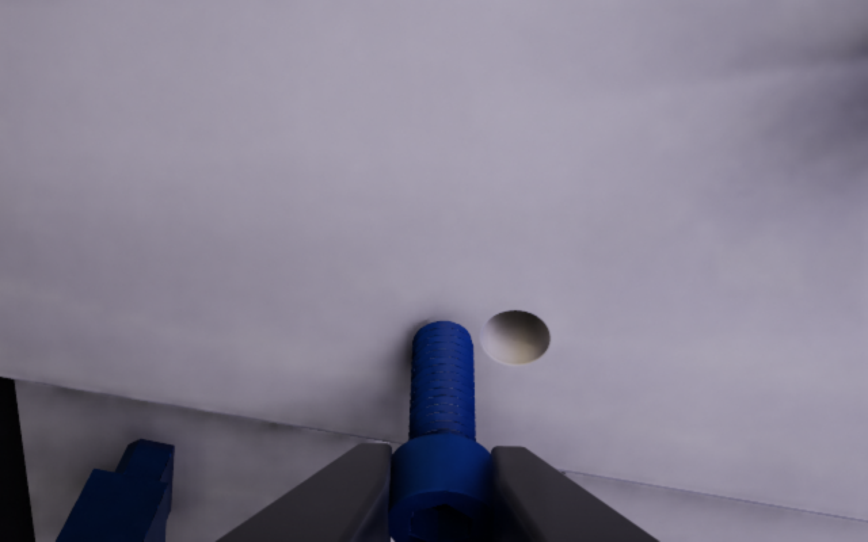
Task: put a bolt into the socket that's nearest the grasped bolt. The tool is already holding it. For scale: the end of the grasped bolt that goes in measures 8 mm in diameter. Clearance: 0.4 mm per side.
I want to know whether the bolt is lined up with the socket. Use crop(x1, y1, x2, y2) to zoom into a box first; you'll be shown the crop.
crop(290, 170, 650, 530)
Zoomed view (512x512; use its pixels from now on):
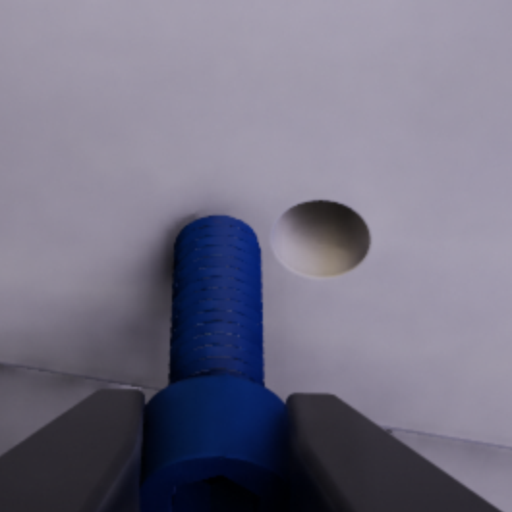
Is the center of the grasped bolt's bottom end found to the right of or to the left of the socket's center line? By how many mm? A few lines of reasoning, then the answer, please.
Leading end at x=217, y=246, socket at x=320, y=240
Gap along the axis ≈ 1.9 mm
Pushed straight in, it lands at x=219, y=233
Its miss has a component of 101.7 px to the left
Scale that way ≈ 10.65 px/mm
Offset = 101.7 / 10.65 = 9.5 mm
Answer: Left, 9.5 mm
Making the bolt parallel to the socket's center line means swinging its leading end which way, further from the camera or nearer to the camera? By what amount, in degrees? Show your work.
Leading end at x=217, y=246
20 mm back along its center line: x=216, y=418
If it were straight, that would be at x=198, y=398
The difference has a component of 20.9 px further from the camera
At about 8.84 px/mm, that's 20.9 / 8.84 = 2.4 mm
Its rear end leans asin(2.4 / 20) = 7° that way, so its leading end points nearer to the camera
Answer: Further, 7°
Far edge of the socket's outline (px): x=317, y=277
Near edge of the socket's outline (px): x=324, y=201
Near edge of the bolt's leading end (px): x=219, y=214
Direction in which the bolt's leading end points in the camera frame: [0.01, -0.65, 0.76]
